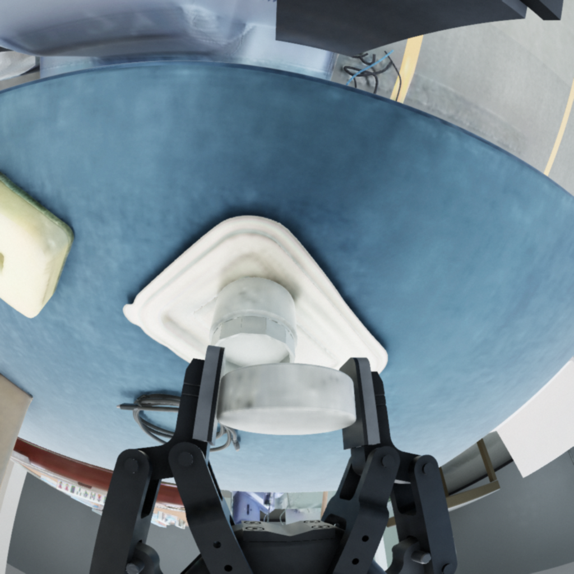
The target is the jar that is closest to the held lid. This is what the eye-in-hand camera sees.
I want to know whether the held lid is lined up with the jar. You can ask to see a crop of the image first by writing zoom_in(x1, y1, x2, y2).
zoom_in(140, 200, 420, 480)
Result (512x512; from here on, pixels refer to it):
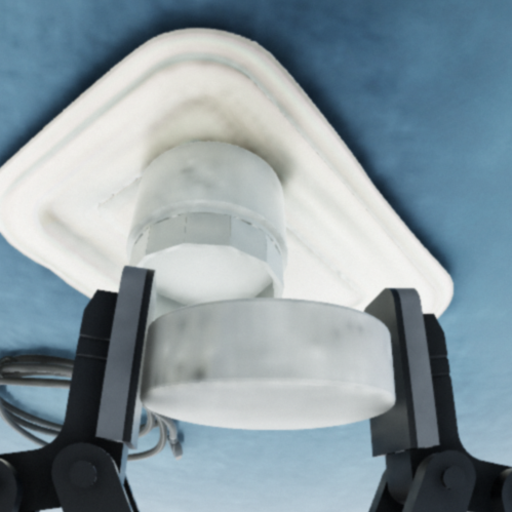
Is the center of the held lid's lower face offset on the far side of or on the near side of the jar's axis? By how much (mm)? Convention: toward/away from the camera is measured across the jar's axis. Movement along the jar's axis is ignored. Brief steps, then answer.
Leading end at (268, 342), jar at (204, 296)
Gap along the axis ≈ 33.0 mm
Pushed straight on, it lands at (263, 235)
Its miss has a component of 61.4 px to the near side
Scale that way ≈ 2.28 px/mm
Offset = 61.4 / 2.28 = 26.9 mm
Answer: 26.9 mm to the near side
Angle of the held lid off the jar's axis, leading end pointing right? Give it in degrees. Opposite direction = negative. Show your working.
Leading end at (268, 342)
10 mm back along its center line: (267, 385)
If it were straight, that would be at (270, 381)
The difference has a component of 1.7 px left
At about 4.69 px/mm, that's 1.7 / 4.69 = 0.4 mm
Its rear end leans asin(0.4 / 10) = 2° that way, so its leading end points right
Answer: 2
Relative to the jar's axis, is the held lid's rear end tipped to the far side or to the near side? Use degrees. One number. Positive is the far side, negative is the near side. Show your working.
Leading end at (268, 342)
10 mm back along its center line: (267, 385)
If it were straight, that would be at (270, 381)
The difference has a component of 5.2 px to the far side
At about 2.14 px/mm, that's 5.2 / 2.14 = 2.4 mm
Its rear end leans asin(2.4 / 10) = 14° that way, so its leading end points to the near side
Answer: 14
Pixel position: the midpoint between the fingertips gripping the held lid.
(268, 305)
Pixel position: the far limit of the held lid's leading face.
(263, 372)
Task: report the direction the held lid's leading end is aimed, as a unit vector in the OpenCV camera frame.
[0.01, -0.79, 0.61]
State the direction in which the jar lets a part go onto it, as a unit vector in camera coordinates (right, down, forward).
[-0.04, -0.62, 0.78]
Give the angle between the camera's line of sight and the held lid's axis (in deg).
72
